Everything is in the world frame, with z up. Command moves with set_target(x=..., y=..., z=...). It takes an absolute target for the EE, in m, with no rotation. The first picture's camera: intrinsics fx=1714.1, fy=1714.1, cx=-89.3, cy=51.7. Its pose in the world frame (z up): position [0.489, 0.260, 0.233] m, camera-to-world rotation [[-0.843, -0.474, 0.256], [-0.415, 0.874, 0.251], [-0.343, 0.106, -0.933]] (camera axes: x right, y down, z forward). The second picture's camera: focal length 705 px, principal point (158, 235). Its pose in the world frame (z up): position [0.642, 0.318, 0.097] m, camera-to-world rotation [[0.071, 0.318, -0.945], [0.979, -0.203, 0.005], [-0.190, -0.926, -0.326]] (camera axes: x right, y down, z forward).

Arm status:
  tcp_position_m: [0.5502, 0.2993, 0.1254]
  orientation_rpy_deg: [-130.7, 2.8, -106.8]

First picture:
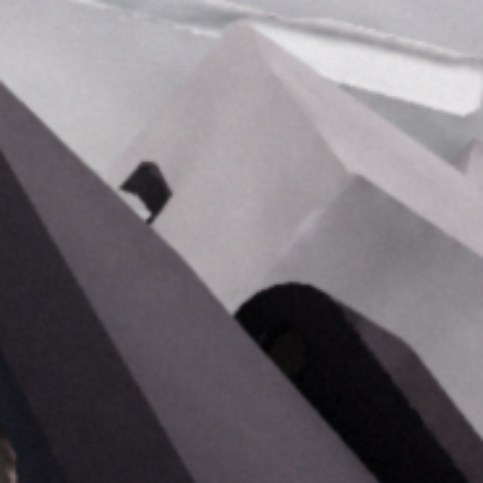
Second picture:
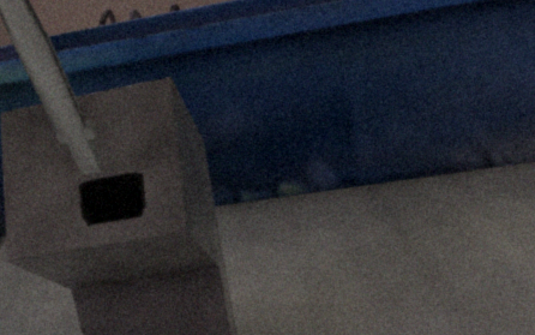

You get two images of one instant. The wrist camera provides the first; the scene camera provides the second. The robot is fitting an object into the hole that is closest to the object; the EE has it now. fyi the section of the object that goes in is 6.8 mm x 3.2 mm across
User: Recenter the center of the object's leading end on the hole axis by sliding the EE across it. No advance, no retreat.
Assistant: set_target(x=0.5541, y=0.3014, z=0.1206)
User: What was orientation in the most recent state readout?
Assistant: [-130.7, 2.8, -106.8]
